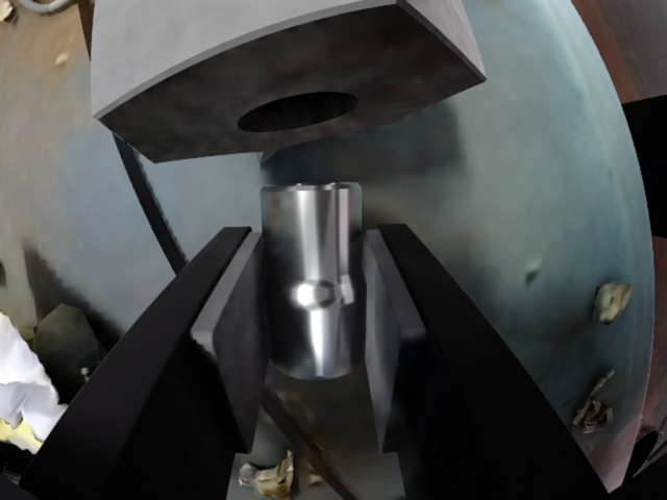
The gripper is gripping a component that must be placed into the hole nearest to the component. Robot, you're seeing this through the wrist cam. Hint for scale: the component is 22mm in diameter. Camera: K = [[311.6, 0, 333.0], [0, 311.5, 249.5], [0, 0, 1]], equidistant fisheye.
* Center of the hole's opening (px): (298, 114)
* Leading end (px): (310, 183)
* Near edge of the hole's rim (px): (294, 95)
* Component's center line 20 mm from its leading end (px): (313, 281)
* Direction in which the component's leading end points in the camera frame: [-0.02, -0.97, -0.24]
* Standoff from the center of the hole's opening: 14.0 mm
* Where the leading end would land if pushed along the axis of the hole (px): (296, 115)
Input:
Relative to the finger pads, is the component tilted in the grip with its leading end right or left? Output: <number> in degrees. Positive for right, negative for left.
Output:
-1
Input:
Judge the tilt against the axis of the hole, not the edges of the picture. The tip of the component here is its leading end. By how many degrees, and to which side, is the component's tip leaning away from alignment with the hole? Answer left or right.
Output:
10 degrees, right
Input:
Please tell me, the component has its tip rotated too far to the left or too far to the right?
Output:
Too far to the right.
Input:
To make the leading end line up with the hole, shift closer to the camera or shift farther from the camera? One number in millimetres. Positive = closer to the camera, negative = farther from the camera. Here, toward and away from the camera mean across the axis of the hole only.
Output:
0.8
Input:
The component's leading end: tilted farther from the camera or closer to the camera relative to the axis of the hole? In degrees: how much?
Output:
4 degrees closer
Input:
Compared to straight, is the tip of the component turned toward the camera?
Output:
Yes
